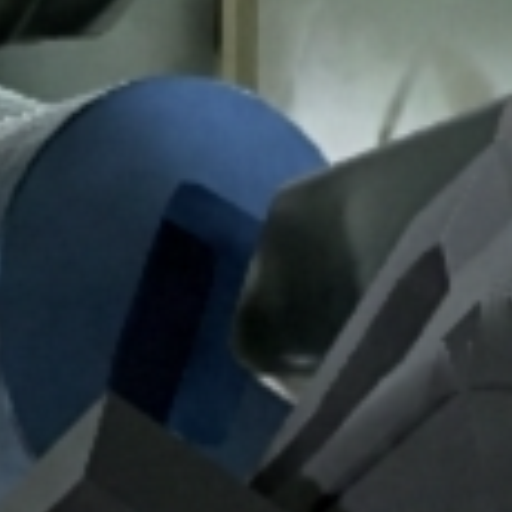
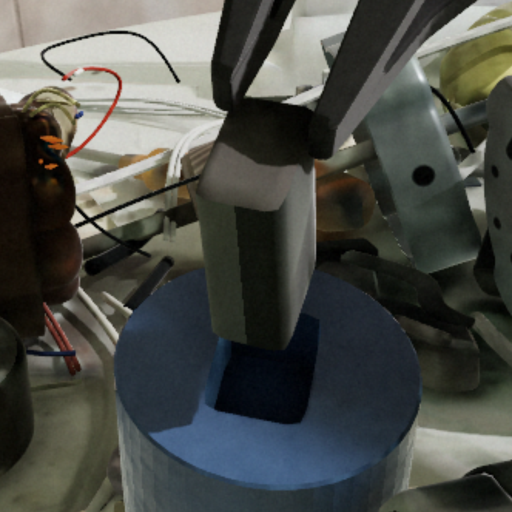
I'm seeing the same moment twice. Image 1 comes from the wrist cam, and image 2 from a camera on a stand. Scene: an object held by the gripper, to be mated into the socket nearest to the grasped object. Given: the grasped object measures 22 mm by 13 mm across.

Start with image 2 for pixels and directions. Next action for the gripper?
Swing the object's tail end 3 deg right and 9 deg farther from the camera, pivoting on its leading end. Twist it 6 deg counterclockwise, as seen from its tail end. Then push it straight in.
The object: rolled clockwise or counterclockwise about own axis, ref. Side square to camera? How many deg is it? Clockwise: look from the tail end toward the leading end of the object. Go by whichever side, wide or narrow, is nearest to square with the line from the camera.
18 deg clockwise
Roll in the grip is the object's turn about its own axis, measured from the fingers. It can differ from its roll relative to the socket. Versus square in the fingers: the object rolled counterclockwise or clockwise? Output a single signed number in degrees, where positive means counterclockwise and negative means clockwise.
+5
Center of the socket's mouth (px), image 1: (200, 312)
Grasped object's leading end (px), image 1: (286, 296)
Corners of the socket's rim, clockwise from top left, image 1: (178, 170), (293, 239), (222, 457), (100, 391)
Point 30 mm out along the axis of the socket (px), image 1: (368, 287)
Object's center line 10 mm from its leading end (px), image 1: (350, 274)
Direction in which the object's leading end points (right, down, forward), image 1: [-0.67, 0.35, 0.65]
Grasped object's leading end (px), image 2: (265, 296)
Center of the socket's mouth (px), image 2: (264, 360)
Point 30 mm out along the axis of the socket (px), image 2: (268, 231)
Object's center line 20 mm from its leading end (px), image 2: (260, 219)
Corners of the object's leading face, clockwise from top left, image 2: (246, 239), (320, 255), (286, 359), (208, 339)
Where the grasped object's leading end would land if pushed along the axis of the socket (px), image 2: (263, 361)
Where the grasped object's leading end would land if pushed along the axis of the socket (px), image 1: (201, 309)
